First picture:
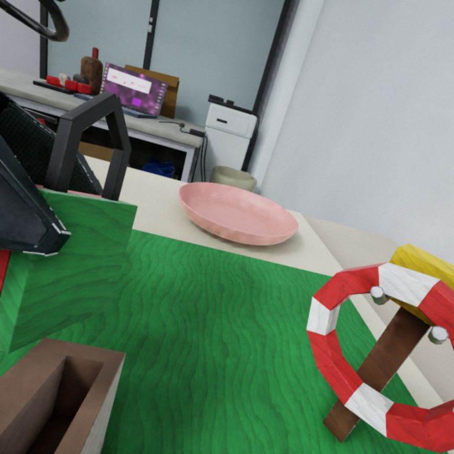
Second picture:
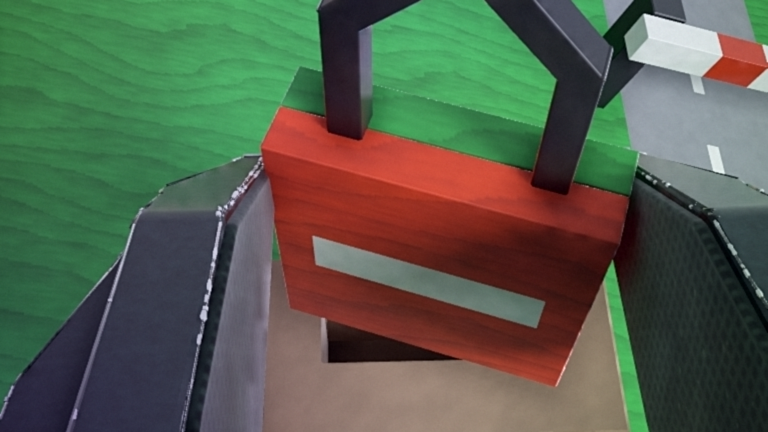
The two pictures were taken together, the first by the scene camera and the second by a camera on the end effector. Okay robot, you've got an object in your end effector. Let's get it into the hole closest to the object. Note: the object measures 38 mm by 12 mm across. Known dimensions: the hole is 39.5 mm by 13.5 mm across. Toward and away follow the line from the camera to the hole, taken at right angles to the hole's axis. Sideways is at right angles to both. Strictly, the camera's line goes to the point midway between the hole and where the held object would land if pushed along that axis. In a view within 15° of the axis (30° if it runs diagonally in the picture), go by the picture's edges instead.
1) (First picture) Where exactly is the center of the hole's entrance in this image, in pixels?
(60, 396)
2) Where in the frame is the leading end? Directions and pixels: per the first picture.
(54, 319)
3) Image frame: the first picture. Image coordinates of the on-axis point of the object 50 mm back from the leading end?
(96, 154)
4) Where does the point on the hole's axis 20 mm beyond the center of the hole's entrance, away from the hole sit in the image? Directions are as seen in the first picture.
(75, 332)
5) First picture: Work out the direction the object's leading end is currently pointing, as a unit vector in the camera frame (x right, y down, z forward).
[-0.27, 0.96, 0.05]
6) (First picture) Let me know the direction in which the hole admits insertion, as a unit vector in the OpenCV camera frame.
[-0.26, 0.96, 0.06]
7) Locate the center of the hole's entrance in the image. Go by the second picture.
(442, 321)
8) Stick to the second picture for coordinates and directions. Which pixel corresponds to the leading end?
(431, 309)
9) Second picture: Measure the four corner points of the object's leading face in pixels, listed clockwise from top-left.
(318, 238), (574, 310), (556, 388), (288, 308)
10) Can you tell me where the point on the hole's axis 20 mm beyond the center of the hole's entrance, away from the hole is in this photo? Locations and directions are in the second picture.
(451, 263)
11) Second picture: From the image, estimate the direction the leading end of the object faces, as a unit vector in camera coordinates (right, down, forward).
[-0.01, 0.53, 0.85]
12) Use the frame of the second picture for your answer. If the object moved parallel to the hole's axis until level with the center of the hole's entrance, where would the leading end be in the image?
(424, 366)
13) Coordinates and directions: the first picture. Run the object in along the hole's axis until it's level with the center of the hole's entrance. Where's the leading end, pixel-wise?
(38, 384)
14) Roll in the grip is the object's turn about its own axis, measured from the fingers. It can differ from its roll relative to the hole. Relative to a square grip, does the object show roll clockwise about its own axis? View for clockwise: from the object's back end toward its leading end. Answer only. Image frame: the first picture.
Yes
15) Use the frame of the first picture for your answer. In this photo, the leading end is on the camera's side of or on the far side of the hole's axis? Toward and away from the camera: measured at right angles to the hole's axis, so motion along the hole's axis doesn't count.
Far side
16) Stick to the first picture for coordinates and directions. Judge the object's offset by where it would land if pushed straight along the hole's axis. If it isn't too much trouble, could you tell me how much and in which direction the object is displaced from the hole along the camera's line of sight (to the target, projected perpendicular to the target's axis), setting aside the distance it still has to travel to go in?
5.5 mm away from the camera
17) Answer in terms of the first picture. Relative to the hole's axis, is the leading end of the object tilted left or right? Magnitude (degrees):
Left, 1°
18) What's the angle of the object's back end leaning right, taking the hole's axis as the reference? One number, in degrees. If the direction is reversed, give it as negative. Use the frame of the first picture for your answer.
1
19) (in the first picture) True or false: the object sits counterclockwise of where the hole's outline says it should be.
False.
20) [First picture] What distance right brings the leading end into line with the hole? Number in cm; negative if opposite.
0.62
